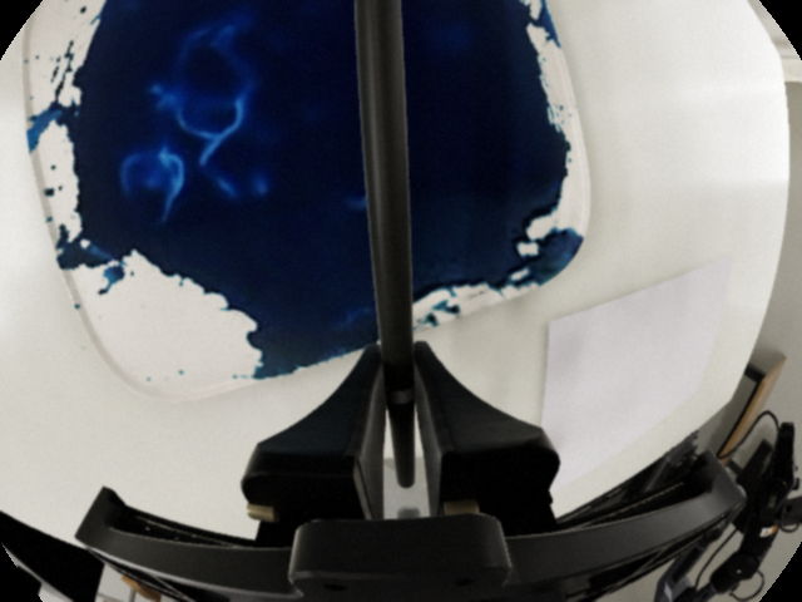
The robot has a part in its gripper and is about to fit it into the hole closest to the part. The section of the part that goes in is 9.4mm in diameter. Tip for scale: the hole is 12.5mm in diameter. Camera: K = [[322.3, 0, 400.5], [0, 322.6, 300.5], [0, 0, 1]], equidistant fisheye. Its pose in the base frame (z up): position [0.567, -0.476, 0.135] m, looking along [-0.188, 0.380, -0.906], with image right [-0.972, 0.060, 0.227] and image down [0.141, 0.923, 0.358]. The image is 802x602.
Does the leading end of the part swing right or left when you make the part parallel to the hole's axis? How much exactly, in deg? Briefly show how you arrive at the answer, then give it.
Leading end at (406, 485)
50 mm back along its center line: (401, 406)
If it were straight, that would be at (402, 404)
The difference has a component of 1.9 px left
At about 2.81 px/mm, that's 1.9 / 2.81 = 0.7 mm
Its back end leans asin(0.7 / 50) = 1° that way, so its leading end points right
Answer: 1 deg left

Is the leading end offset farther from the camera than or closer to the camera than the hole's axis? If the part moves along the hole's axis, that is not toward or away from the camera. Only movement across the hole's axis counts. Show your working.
Leading end at (406, 485), hole at (408, 514)
Gap along the axis ≈ 32.7 mm
Pushed straight in, it lands at (408, 518)
Its miss has a component of 3.9 px closer to the camera
Scale that way ≈ 1.54 px/mm
Offset = 3.9 / 1.54 = 2.5 mm
Answer: Closer

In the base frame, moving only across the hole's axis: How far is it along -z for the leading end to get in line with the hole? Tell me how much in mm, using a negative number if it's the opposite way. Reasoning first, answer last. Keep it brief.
Move right ≈ 0.4 mm, along [-0.98, 0.02, 0.21]
Move farther from the camera ≈ 2.5 mm, along [-0.21, 0.01, -0.98]
z: 0.4 × 0.21 + 2.5 × -0.98 = -2.4 mm
Answer: 2.4

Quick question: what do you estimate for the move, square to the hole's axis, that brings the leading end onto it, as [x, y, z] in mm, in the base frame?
[-0.9, 0.0, -2.4]

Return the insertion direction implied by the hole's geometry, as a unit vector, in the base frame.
[0.02, 1.00, 0.00]

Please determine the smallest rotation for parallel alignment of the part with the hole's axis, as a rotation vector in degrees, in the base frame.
[1, 0, -1]

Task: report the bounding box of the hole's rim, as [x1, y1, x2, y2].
[396, 505, 420, 524]

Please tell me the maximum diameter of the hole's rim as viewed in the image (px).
24

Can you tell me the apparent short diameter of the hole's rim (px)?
19

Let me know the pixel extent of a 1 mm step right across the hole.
1.9

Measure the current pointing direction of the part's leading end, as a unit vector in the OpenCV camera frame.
[0.05, 0.92, 0.39]

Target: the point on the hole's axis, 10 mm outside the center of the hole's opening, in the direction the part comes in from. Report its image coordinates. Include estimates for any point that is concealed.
(408, 505)
